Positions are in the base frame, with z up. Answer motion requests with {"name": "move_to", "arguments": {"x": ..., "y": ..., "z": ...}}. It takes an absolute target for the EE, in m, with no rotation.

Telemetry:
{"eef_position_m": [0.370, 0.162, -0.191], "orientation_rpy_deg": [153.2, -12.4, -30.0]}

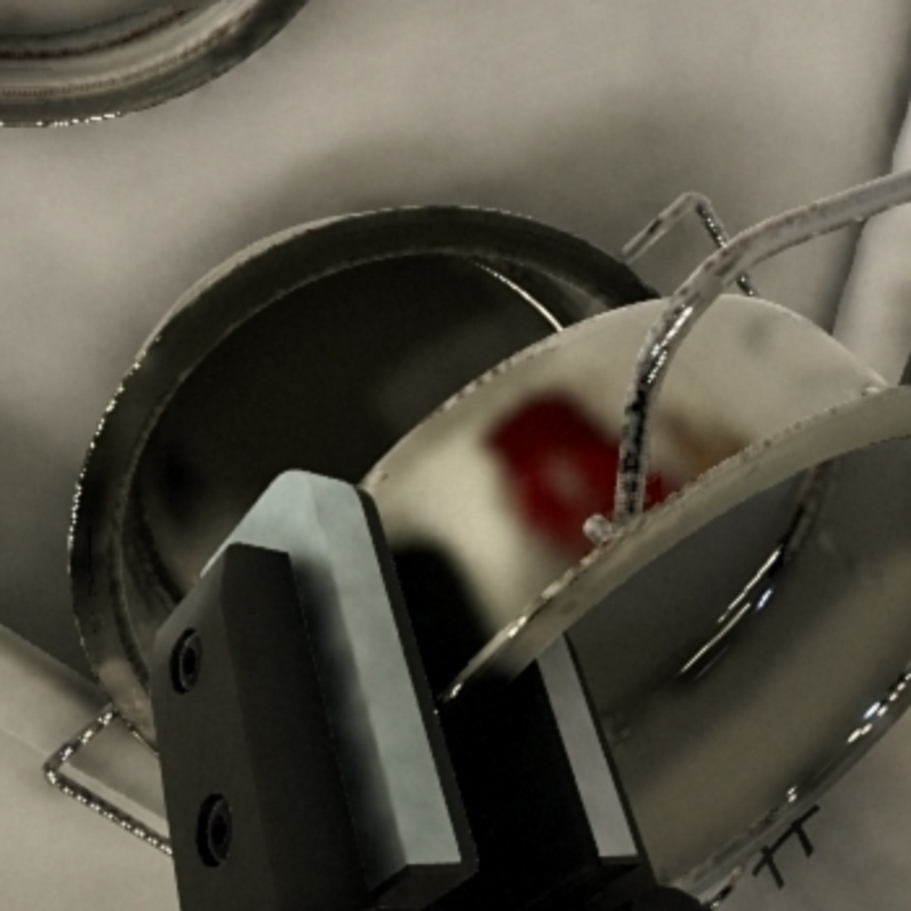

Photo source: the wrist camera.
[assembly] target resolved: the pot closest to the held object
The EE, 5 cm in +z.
{"name": "move_to", "arguments": {"x": 0.370, "y": 0.162, "z": -0.141}}
